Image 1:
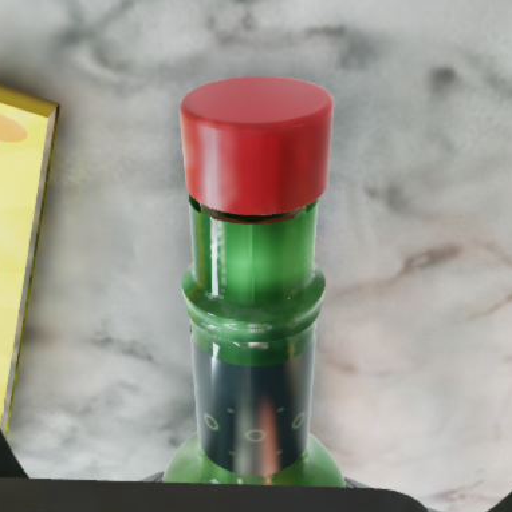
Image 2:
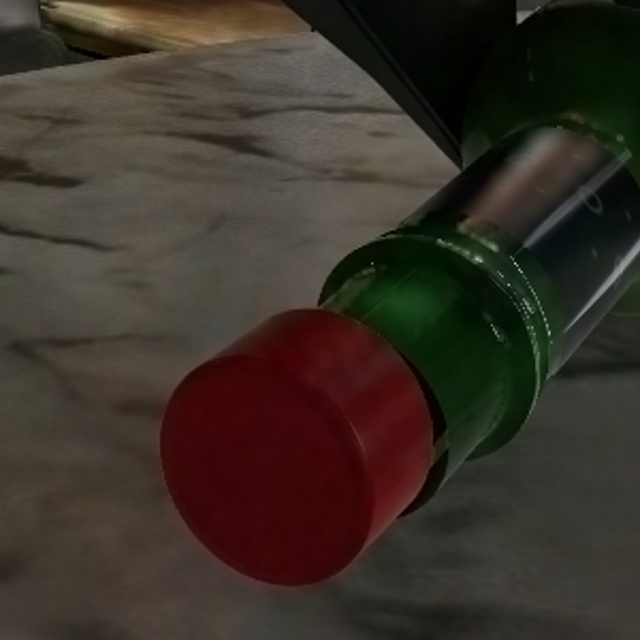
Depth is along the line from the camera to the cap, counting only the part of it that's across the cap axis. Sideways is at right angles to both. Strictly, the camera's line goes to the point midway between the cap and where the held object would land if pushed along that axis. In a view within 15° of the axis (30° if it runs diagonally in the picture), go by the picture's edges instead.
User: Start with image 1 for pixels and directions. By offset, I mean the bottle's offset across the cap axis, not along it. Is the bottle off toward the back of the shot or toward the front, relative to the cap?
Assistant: Toward the back
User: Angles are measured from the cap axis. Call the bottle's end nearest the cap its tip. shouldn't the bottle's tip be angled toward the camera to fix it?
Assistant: yes
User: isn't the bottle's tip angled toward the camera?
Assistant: no
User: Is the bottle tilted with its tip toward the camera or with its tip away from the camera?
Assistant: It's tilted 4° with its tip away from the camera.
